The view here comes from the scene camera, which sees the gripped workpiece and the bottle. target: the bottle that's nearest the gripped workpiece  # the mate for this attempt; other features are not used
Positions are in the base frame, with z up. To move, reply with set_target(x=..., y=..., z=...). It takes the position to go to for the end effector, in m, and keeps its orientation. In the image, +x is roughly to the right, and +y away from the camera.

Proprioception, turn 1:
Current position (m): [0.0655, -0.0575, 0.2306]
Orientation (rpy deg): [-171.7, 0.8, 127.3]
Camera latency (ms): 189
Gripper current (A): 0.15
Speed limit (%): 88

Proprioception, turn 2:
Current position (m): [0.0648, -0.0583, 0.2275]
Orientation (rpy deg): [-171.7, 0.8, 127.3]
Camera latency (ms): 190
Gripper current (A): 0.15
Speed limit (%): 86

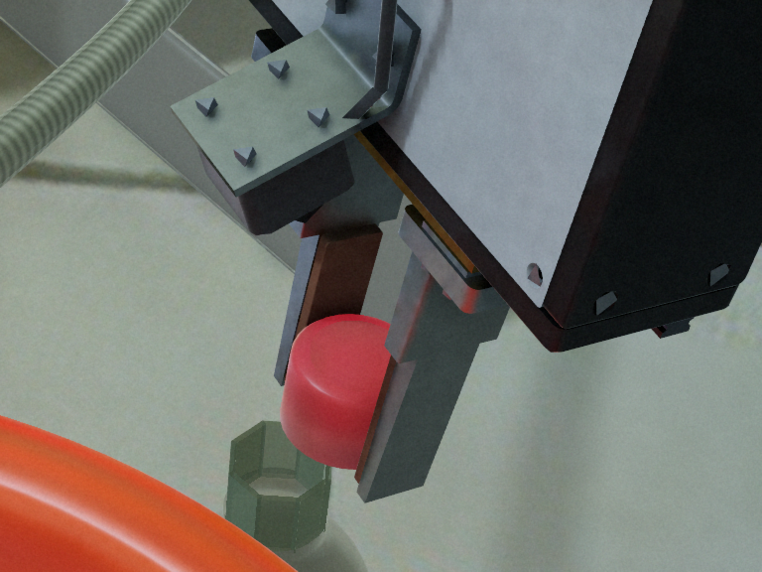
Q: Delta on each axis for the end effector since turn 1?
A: [-0.0007, -0.0008, -0.0031]

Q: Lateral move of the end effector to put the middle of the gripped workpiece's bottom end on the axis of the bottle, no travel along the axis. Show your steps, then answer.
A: Now at [0.0648, -0.0583, 0.2275]
Move by [-0.0138, -0.0058, 0.0000]
x: 0.0648 - 0.0138 = 0.0510
y: -0.0583 - 0.0058 = -0.0641
z: 0.2275 + 0.0000 = 0.2275
Final answer: set_target(x=0.0510, y=-0.0641, z=0.2275)

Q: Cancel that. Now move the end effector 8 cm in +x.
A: set_target(x=0.1448, y=-0.0583, z=0.2275)
